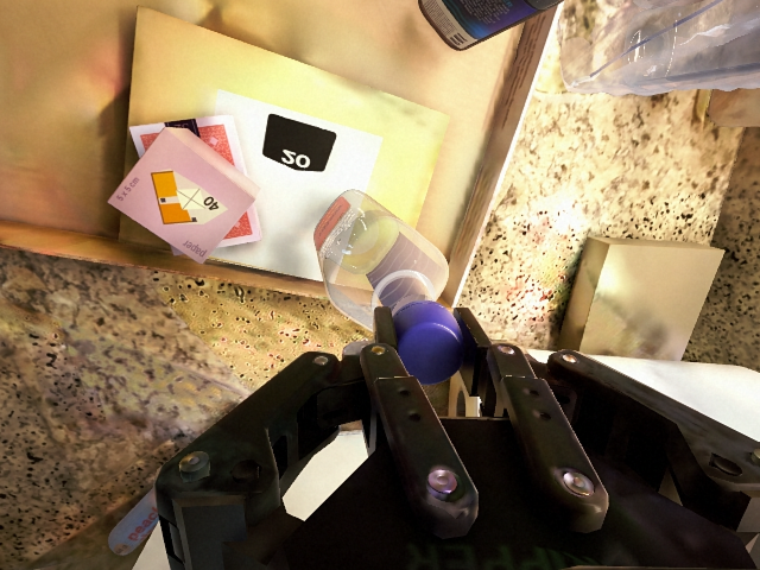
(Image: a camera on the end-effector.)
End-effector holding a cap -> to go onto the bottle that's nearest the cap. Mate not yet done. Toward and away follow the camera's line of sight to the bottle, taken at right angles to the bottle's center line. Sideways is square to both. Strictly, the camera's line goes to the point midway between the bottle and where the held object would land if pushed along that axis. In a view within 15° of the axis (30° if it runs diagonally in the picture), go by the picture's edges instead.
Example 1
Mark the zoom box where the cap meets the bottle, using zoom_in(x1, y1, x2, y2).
zoom_in(330, 260, 450, 380)
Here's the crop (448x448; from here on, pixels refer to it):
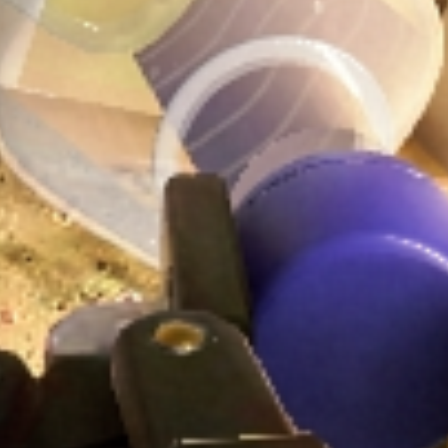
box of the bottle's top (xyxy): [225, 128, 405, 296]
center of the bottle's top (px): (316, 214)
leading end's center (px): (341, 258)
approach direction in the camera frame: [-0.22, -0.36, 0.91]
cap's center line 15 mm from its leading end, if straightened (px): (385, 322)
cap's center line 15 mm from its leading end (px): (360, 325)
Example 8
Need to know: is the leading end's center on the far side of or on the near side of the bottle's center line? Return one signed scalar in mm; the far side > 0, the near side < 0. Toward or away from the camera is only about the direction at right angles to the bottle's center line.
2
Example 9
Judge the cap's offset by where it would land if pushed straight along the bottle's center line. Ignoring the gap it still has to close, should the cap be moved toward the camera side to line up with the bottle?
Yes
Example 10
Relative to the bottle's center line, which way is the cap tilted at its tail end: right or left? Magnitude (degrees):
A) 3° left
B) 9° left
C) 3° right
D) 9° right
B
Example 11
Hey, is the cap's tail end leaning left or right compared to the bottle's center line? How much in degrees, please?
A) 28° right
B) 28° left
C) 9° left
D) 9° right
C
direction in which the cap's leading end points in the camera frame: [-0.04, -0.38, 0.93]
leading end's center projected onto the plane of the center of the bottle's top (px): (319, 226)
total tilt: 10°
